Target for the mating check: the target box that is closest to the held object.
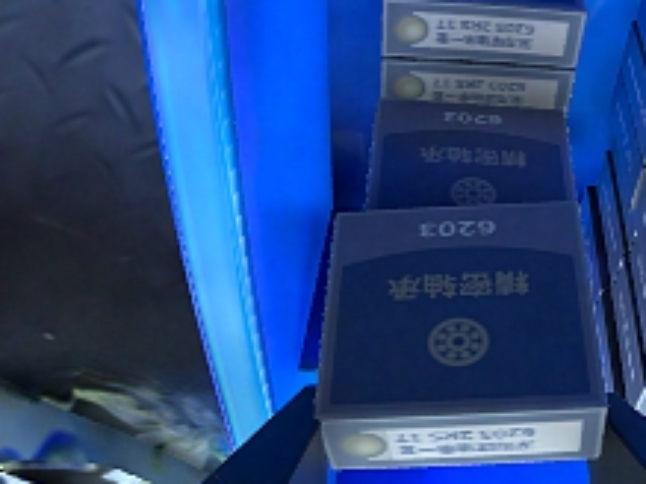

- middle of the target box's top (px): (477, 82)
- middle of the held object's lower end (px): (458, 235)
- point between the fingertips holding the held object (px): (471, 404)
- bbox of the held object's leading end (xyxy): [335, 199, 579, 269]
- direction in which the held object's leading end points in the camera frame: [-0.05, -0.79, 0.61]
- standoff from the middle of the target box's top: 52 mm
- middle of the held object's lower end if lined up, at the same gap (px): (481, 242)
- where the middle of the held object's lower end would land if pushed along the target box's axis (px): (459, 76)
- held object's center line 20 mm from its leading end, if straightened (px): (459, 317)
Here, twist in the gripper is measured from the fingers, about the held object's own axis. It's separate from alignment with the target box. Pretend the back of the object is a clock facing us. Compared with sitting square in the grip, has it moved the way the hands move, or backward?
It has moved backward, 7°.
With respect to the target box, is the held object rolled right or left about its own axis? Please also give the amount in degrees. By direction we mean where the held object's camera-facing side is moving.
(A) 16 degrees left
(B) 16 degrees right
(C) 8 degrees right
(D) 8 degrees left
D
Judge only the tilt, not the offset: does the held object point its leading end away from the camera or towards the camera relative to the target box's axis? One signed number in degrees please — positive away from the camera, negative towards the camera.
+1
